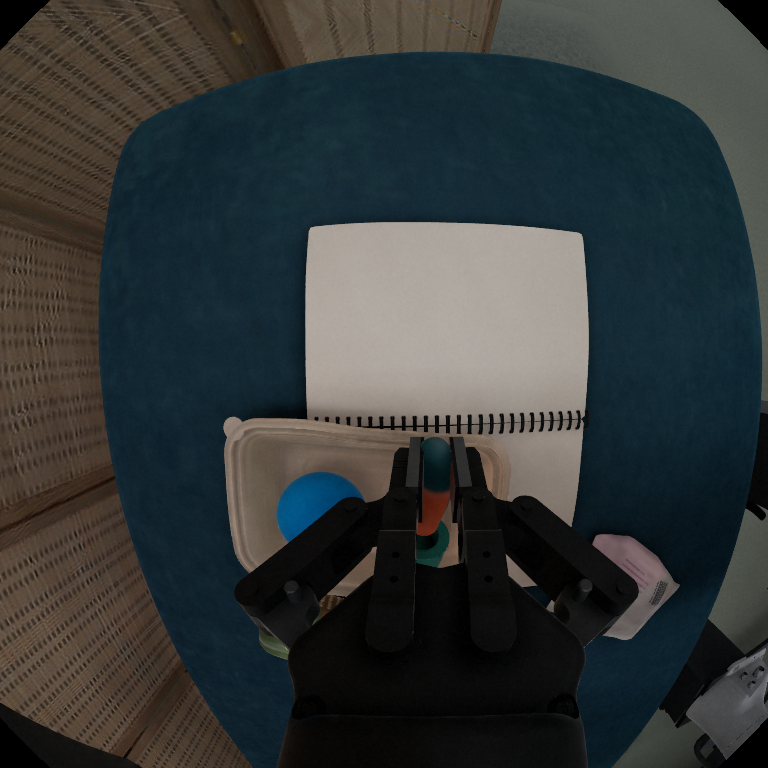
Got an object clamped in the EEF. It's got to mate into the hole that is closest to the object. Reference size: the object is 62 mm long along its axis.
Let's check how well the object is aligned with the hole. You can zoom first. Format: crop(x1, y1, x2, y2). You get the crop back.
crop(350, 440, 520, 610)
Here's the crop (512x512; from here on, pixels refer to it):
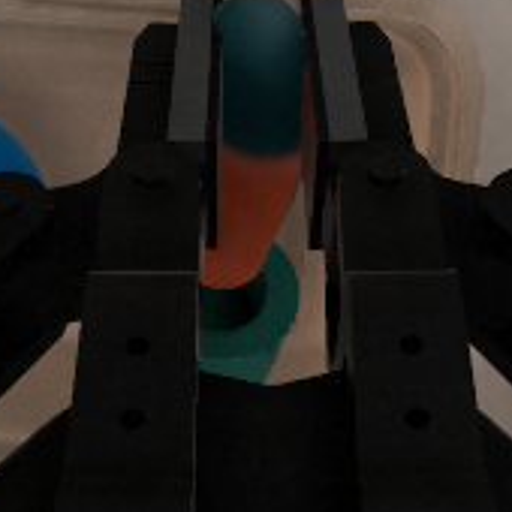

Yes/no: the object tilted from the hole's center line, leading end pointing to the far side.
no

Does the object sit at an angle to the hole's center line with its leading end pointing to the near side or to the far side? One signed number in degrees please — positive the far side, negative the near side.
-4

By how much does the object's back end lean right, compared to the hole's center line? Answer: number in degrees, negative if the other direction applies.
1

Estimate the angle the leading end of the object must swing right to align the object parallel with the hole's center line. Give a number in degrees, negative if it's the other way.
1

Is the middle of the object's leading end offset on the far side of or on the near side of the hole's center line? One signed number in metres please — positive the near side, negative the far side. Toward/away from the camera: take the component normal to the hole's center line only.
0.0017

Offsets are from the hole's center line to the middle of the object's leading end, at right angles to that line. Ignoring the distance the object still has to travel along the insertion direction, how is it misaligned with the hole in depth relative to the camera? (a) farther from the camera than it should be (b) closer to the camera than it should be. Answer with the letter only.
b

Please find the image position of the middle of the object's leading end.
(215,248)

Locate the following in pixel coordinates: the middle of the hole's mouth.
(216,285)

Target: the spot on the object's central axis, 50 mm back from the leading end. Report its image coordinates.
(271,61)

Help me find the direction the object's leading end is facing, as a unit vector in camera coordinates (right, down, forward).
[-0.10, 0.84, 0.53]

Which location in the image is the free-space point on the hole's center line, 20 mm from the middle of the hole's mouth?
(232,232)

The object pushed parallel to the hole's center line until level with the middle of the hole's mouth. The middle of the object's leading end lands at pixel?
(203,289)

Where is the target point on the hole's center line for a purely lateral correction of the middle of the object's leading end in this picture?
(229,244)
